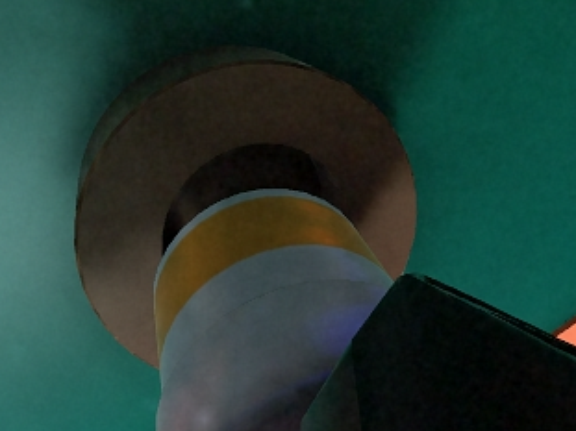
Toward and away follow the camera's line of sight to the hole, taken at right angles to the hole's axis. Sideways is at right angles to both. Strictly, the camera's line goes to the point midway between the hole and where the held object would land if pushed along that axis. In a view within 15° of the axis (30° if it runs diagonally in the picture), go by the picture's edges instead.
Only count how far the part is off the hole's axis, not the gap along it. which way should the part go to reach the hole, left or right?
right
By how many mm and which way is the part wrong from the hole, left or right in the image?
3.0 mm left
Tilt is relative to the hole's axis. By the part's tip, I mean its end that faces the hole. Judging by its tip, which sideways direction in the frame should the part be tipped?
Left
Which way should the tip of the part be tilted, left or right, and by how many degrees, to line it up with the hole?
Left, 5 degrees
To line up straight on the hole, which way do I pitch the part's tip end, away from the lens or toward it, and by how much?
Away from the lens, 5°
